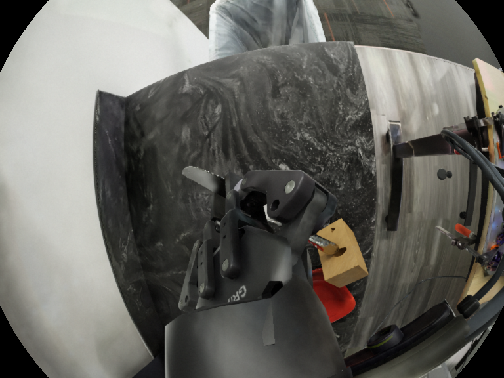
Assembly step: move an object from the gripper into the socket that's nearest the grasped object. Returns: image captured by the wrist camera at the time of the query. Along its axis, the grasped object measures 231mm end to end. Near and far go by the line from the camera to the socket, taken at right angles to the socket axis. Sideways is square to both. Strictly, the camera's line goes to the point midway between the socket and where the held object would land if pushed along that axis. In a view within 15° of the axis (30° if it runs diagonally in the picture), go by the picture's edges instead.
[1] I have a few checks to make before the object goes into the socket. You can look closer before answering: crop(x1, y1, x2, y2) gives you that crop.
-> crop(280, 200, 380, 300)
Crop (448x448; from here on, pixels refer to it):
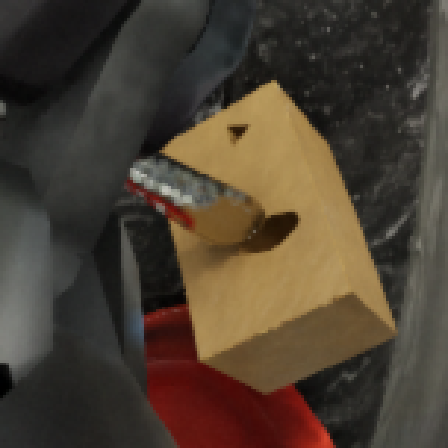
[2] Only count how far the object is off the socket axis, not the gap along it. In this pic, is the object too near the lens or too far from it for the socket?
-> Too far
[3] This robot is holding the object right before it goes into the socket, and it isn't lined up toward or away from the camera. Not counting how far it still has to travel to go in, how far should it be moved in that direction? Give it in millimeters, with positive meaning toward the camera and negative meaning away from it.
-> +6 mm
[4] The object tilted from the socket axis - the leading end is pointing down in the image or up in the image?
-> Up
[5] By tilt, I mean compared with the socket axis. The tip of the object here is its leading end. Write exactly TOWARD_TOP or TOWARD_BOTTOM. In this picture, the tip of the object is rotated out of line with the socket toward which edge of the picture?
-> TOWARD_TOP
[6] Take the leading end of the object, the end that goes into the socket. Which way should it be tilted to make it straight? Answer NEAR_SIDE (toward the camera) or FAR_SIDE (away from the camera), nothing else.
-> FAR_SIDE
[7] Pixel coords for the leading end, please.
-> (250, 231)
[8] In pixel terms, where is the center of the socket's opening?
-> (268, 233)
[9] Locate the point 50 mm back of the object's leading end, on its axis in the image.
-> (163, 183)
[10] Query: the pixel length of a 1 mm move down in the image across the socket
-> 3.1
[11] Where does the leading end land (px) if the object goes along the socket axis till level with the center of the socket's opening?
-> (250, 231)
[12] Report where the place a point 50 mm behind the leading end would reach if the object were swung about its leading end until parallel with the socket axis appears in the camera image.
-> (179, 171)
